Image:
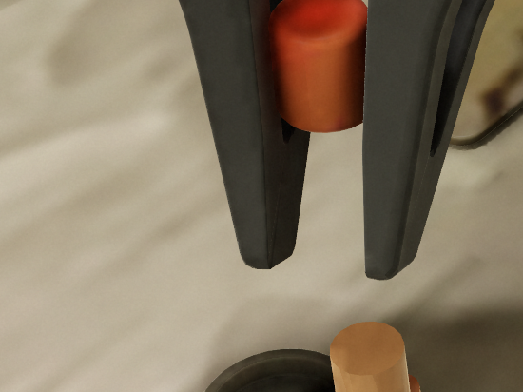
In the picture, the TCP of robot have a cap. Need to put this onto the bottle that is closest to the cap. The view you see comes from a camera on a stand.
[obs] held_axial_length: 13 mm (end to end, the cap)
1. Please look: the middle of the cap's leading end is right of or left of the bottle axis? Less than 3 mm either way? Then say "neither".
neither
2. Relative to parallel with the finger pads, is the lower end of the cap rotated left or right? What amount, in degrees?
1° right
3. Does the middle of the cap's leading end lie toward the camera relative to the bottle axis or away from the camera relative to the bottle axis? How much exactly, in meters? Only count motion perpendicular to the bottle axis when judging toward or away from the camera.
0.0095 m away
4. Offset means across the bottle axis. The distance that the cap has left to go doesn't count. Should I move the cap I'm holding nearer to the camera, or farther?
I should move it nearer.
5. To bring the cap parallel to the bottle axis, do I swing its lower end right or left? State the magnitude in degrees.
1° right
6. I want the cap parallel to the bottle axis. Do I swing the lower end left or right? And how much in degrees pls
1° right
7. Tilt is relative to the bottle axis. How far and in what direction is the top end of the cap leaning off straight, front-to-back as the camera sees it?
4° away from the camera
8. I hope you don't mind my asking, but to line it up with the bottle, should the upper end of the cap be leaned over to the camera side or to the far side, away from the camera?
Camera side
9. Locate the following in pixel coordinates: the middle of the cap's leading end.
(329, 105)
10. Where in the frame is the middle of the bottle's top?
(367, 348)
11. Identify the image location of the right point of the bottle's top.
(404, 342)
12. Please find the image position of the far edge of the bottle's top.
(363, 321)
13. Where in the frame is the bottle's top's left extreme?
(329, 353)
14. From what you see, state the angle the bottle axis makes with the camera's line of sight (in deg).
44
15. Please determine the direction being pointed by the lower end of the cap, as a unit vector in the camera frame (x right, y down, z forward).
[0.04, 0.76, 0.65]
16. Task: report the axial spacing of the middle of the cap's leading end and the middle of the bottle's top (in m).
0.0320
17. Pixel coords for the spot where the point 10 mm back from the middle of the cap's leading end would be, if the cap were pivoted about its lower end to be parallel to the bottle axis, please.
(319, 40)
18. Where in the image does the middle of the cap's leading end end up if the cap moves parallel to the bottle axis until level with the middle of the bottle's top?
(356, 295)
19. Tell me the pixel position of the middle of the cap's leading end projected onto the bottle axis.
(340, 157)
